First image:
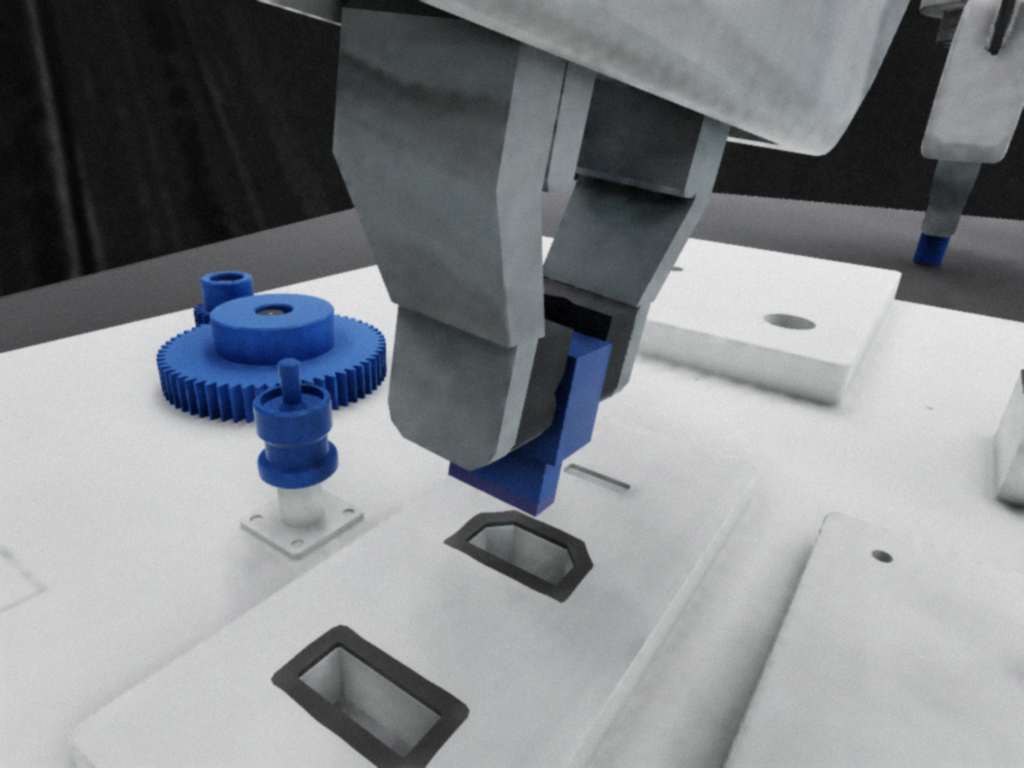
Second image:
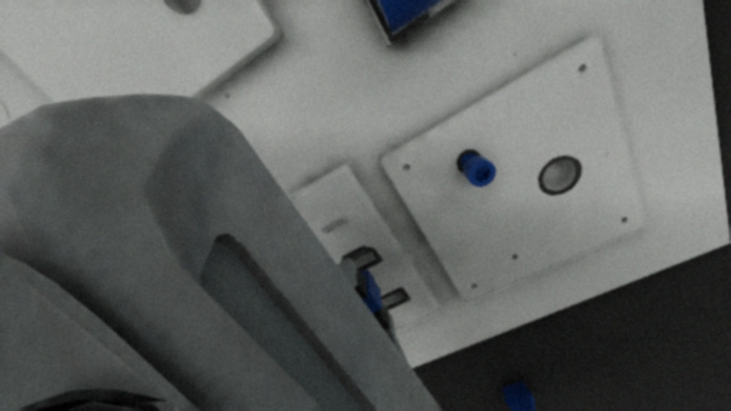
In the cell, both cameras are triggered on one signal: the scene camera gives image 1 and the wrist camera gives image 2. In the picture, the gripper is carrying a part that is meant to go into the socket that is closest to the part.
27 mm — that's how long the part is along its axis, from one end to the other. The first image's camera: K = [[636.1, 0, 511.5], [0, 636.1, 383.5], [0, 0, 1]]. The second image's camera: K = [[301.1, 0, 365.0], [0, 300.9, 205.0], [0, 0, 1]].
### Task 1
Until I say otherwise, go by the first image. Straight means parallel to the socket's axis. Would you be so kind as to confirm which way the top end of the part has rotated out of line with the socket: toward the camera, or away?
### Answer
Away

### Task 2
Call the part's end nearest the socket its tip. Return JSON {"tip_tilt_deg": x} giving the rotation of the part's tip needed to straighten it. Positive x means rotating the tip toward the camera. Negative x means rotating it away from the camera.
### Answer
{"tip_tilt_deg": -4}

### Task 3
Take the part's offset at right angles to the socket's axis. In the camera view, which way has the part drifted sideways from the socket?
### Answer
To the left

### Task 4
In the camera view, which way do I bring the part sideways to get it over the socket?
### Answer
To the right

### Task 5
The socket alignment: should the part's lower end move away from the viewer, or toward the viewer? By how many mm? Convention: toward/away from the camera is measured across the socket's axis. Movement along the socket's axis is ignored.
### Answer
1 mm away
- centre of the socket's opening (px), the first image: (524,547)
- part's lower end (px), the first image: (503,486)
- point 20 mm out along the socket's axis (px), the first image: (531,446)
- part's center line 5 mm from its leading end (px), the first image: (508,459)
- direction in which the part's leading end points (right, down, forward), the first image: [-0.16, 0.92, 0.35]
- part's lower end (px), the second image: (358,280)
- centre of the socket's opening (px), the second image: (359,260)
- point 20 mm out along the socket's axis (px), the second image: (359,282)
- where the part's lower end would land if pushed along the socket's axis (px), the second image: (358,266)
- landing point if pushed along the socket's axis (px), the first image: (500,550)
